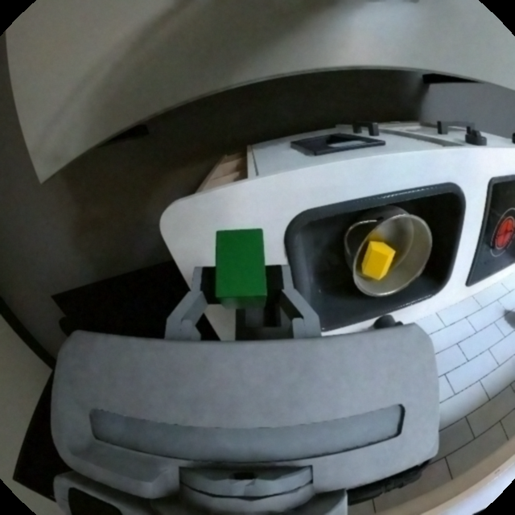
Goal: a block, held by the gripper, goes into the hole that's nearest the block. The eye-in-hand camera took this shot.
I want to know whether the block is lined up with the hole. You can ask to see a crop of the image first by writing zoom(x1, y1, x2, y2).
zoom(180, 180, 350, 350)
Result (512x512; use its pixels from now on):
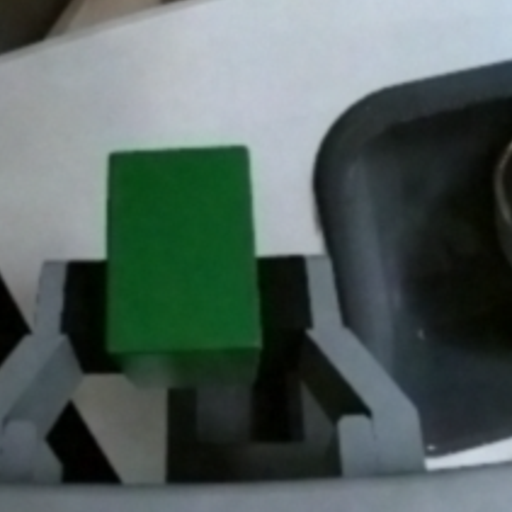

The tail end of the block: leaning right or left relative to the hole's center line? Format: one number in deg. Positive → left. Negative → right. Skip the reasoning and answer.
3

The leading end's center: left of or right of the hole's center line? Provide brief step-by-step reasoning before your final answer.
Leading end at (192, 303), hole at (248, 374)
Gap along the axis ≈ 38.2 mm
Pushed straight in, it lands at (188, 378)
Its miss has a component of 59.5 px left
Scale that way ≈ 3.74 px/mm
Offset = 59.5 / 3.74 = 15.9 mm
So: left

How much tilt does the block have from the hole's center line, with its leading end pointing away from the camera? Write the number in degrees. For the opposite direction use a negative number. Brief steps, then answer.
Leading end at (192, 303)
30 mm back along its center line: (182, 257)
If it were straight, that would be at (196, 218)
The difference has a component of 36.5 px closer to the camera
At about 4.36 px/mm, that's 36.5 / 4.36 = 8.4 mm
Its tail end leans asin(8.4 / 30) = 16° that way, so its leading end points farther from the camera
So: 16

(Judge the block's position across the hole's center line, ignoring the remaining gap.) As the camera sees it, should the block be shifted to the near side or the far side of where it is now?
the far side

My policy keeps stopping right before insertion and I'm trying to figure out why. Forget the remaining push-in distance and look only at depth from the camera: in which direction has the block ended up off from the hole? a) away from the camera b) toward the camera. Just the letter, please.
b

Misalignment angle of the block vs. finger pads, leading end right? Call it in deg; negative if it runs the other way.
1
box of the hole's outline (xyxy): [197, 310, 305, 442]
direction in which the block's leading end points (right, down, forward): [0.00, 0.37, 0.93]
